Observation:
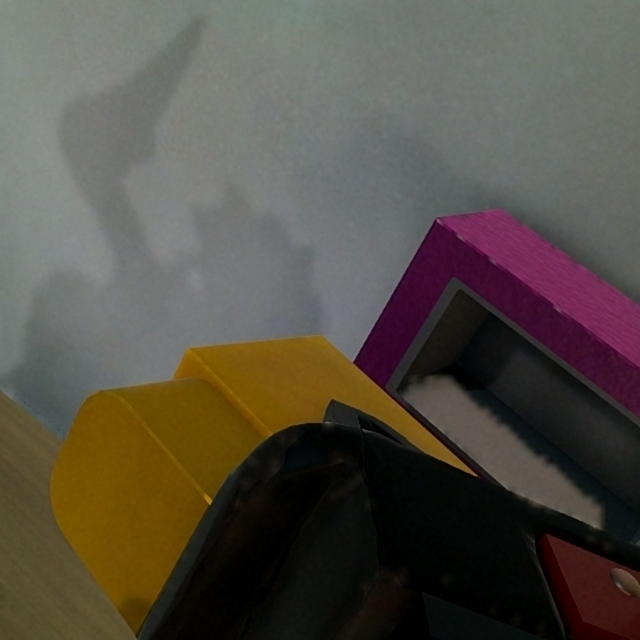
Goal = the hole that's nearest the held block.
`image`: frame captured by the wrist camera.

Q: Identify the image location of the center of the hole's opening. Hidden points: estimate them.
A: [530, 427]
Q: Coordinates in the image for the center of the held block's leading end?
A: [388, 488]
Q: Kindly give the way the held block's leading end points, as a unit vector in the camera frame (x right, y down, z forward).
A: [0.59, -0.04, 0.80]
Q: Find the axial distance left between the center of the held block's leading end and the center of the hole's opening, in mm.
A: 40.3
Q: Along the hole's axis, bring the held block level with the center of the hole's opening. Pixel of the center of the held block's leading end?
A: [476, 431]
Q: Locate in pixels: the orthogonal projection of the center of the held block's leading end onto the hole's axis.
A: [449, 486]
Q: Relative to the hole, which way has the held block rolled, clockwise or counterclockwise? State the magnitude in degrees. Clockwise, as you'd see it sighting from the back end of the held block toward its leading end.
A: 1° counterclockwise
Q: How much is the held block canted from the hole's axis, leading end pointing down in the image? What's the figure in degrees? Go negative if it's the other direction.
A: 7
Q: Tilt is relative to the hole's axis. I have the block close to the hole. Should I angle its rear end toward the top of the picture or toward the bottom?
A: Bottom
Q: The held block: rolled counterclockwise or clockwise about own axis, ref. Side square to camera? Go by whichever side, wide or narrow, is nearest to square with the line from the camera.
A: Counterclockwise
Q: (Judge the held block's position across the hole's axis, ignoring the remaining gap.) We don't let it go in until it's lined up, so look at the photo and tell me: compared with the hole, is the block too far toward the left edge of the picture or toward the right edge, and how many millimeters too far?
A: Toward the left edge, 13.2 mm
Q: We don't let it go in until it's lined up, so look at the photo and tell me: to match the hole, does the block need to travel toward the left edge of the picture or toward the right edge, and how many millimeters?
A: Toward the right edge, 13.2 mm
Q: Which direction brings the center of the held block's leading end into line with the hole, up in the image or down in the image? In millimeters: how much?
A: 3.8 mm up
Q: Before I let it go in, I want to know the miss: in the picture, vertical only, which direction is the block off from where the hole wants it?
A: Down
